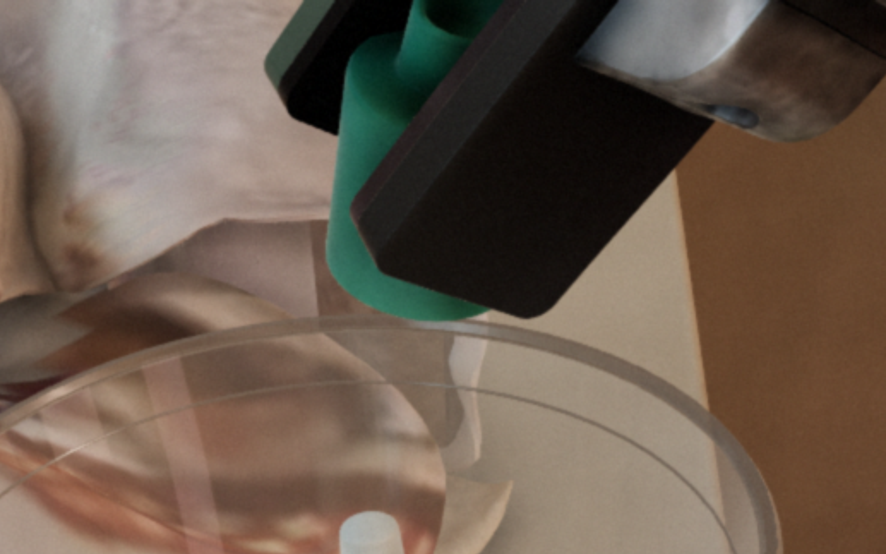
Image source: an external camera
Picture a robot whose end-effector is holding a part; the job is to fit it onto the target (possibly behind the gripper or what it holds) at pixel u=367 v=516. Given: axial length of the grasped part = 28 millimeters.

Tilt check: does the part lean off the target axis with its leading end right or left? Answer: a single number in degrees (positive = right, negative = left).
-12
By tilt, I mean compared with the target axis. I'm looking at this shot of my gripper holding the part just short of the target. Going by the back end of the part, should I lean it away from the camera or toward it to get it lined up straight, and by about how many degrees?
Away from the camera, 12°
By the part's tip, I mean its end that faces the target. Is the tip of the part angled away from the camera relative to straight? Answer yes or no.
yes
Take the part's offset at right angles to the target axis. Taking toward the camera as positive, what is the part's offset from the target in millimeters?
-5 mm
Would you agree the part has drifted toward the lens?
No
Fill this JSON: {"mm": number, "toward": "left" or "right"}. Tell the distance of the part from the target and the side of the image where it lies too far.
{"mm": 7, "toward": "right"}
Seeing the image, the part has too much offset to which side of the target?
The right
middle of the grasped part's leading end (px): (421, 266)
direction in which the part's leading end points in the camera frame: [-0.05, 0.68, 0.73]
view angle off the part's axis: 53°
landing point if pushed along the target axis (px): (438, 484)
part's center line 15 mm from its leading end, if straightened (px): (409, 119)
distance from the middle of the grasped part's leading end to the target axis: 9 mm
